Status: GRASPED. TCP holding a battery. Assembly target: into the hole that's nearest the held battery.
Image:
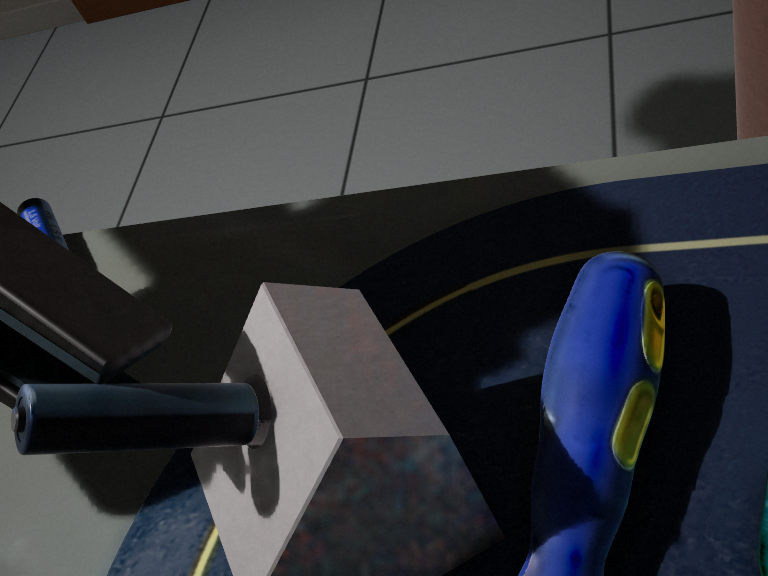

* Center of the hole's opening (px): (253, 411)
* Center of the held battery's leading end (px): (246, 413)
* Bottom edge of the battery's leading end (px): (246, 445)
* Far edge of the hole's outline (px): (237, 411)
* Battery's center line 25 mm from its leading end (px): (139, 416)
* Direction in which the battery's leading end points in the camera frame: [0.82, 0.06, 0.56]
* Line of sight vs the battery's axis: 64.2°
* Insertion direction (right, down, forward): [0.83, 0.07, 0.56]
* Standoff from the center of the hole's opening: 2.8 mm
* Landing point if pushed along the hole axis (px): (258, 413)

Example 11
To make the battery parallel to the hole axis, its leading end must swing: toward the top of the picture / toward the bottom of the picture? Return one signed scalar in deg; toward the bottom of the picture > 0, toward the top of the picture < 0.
0.5

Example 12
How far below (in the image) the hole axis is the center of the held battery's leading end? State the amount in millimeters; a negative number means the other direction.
0.6

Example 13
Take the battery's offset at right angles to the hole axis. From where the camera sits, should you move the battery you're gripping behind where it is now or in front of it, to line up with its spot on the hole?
Behind

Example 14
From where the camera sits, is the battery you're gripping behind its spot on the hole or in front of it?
In front
